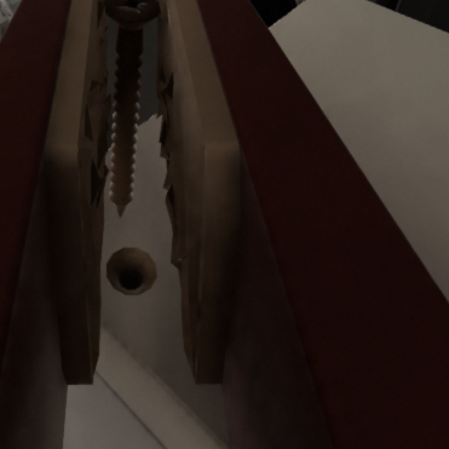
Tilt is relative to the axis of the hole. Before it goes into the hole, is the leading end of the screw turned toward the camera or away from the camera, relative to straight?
toward
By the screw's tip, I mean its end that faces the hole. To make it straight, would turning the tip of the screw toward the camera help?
No
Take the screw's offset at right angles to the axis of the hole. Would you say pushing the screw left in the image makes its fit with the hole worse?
Yes
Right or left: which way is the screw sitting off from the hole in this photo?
left
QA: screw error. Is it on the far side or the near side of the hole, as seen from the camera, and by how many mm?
Far side, 3.9 mm
